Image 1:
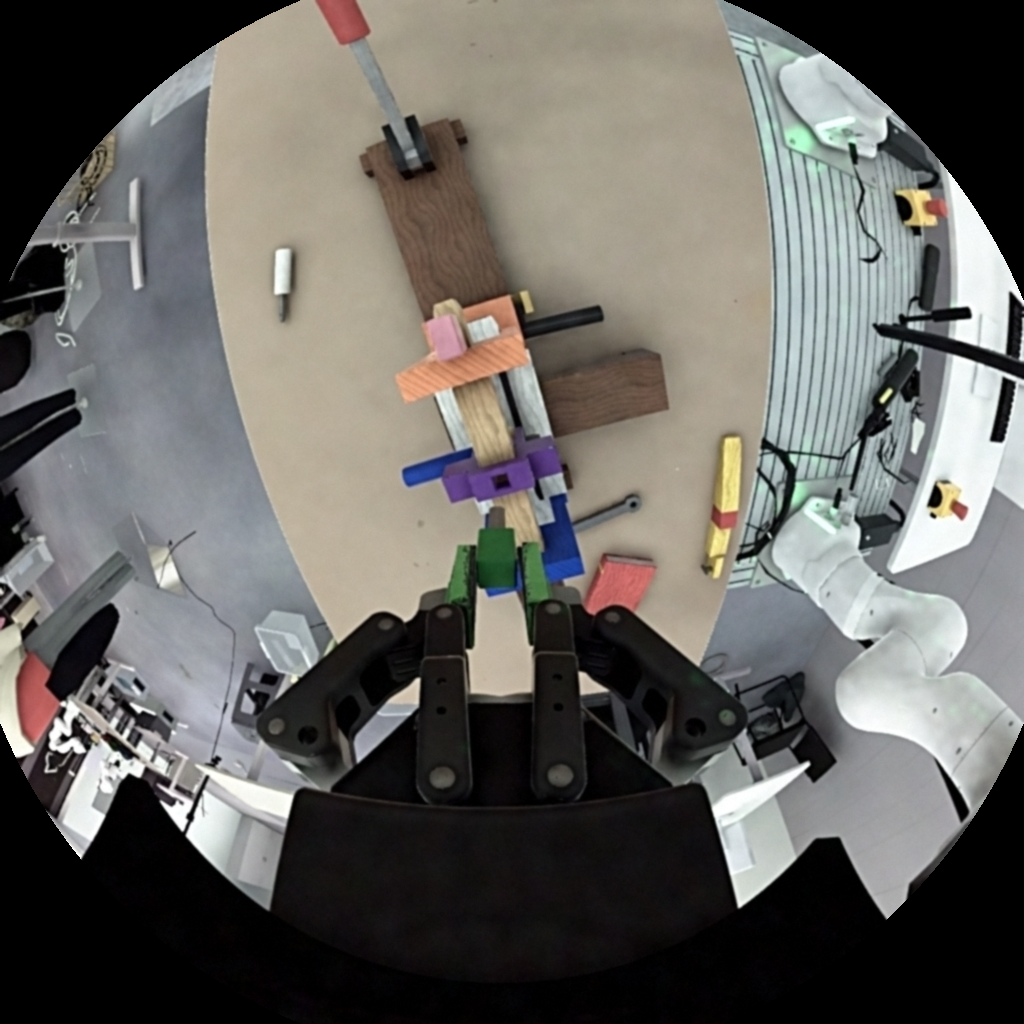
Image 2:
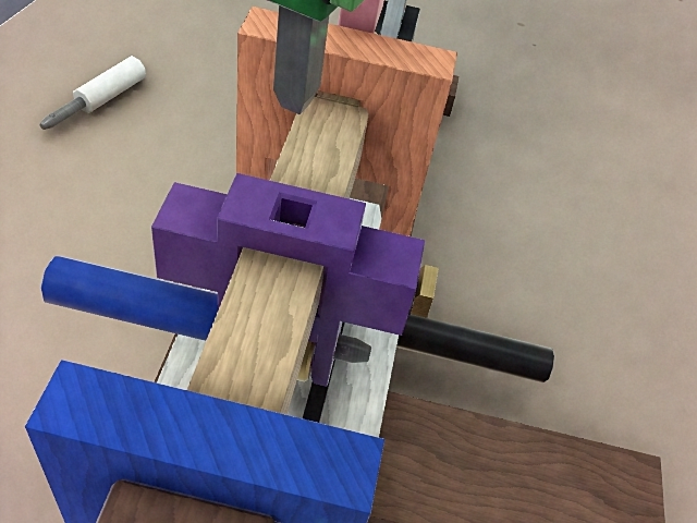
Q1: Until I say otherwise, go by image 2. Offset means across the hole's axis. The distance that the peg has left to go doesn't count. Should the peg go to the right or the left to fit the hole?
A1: It should go to the right.

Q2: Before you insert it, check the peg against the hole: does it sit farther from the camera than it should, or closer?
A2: Farther

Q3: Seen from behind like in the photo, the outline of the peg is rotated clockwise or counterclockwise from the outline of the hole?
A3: clockwise
